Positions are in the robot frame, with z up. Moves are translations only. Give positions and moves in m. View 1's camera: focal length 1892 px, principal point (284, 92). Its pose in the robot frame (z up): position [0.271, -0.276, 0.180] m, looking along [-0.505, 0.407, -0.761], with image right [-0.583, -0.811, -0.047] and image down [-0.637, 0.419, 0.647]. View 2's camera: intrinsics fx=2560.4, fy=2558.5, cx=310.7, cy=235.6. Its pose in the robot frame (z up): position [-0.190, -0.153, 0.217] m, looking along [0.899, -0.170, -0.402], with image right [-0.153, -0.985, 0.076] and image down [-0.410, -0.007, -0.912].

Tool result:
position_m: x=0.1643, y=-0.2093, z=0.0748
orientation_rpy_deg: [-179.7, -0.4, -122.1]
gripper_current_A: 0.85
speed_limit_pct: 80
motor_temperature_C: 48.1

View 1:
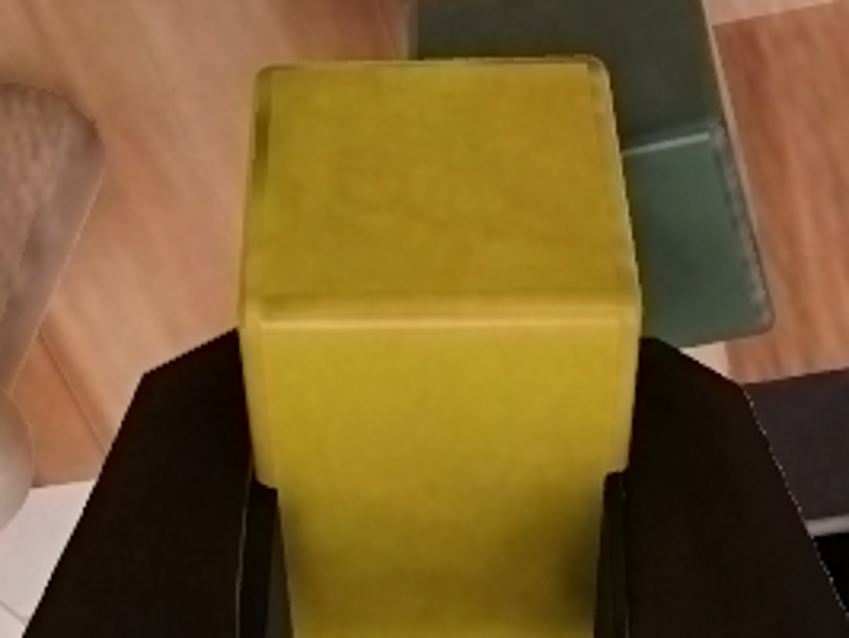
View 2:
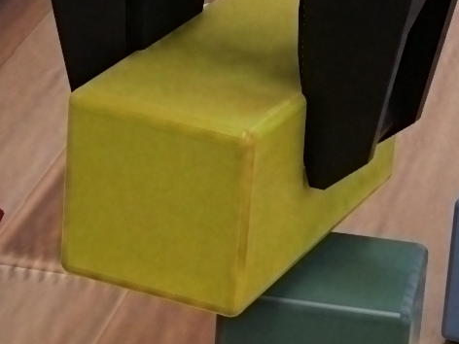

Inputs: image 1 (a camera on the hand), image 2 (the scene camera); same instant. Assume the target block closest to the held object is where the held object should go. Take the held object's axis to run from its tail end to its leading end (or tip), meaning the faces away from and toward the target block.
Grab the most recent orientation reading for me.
[-179.7, -0.4, -122.1]
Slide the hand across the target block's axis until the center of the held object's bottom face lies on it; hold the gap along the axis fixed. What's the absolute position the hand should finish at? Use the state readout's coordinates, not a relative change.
x=0.1571, y=-0.2227, z=0.0748
